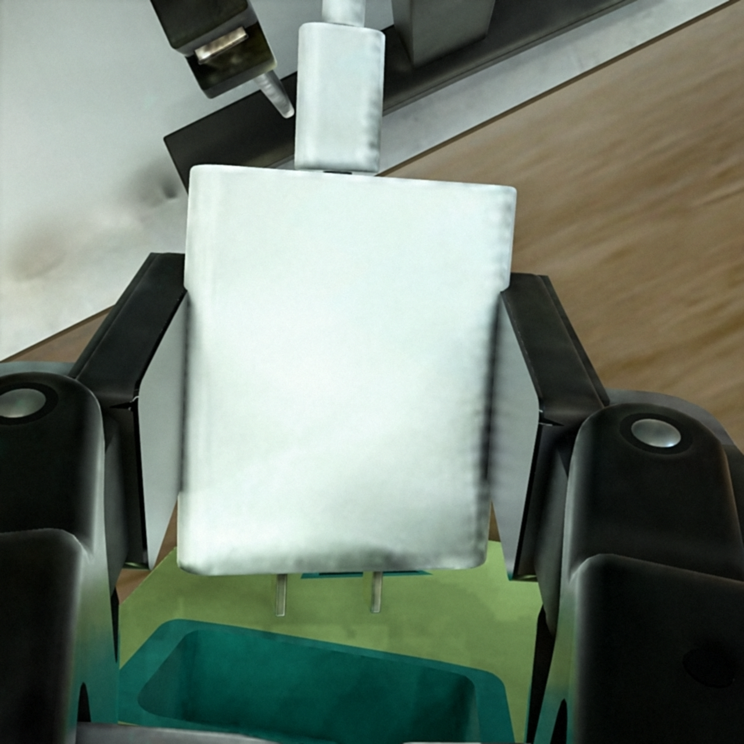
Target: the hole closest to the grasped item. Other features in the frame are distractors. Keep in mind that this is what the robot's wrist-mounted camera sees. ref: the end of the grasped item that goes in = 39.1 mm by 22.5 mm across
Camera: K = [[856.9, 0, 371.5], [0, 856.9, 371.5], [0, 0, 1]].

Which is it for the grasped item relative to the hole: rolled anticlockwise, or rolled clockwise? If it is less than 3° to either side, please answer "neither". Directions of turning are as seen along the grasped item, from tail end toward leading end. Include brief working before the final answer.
Across its leading end, its midline runs from [272, 609] to [376, 604]
Matched to the hole, that would run from [272, 603] to [377, 611]
So it's rolled about 17° anticlockwise
=> Anticlockwise

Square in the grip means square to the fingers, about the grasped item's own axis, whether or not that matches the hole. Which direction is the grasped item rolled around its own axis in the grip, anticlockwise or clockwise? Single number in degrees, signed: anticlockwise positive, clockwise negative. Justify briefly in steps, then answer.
Across its leading end, its midline runs from [272, 609] to [376, 604]
Square in the fingers, that would run from [272, 604] to [377, 609]
So it's rolled about 12° anticlockwise
=> 12

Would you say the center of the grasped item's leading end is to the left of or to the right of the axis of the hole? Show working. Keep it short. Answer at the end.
Leading end at [324, 607], hole at [318, 691]
Gap along the axis ≈ 10.5 mm
Pushed straight in, it lands at [313, 681]
Its miss has a component of 5.7 px to the left
Scale that way ≈ 7.46 px/mm
Offset = 5.7 / 7.46 = 0.8 mm
=> Left

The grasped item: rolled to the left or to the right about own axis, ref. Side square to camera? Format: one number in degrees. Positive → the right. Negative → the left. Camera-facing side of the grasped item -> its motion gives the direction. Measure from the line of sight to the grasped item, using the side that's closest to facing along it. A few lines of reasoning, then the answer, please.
Across its leading end, its midline runs from [272, 609] to [376, 604]
Square to the camera, that would run from [272, 605] to [377, 609]
So it's rolled about 11° to the right
=> 11

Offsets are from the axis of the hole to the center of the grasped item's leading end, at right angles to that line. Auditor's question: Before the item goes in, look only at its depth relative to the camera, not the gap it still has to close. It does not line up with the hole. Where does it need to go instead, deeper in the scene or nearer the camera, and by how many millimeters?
Nearer the camera, 2.6 mm

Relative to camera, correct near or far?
Near

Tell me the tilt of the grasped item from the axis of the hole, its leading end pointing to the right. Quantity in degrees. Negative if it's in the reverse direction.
5

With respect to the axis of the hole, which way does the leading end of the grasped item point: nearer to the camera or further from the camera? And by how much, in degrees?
1° further

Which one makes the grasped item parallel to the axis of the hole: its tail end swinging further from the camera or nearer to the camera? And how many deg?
1° further
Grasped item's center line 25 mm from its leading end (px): [333, 424]
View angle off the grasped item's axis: 67°
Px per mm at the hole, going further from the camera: 3.7
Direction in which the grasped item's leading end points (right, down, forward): [-0.05, 0.99, 0.13]
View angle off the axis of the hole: 63°
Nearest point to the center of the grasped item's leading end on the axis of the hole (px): [329, 615]
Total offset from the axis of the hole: 2.7 mm
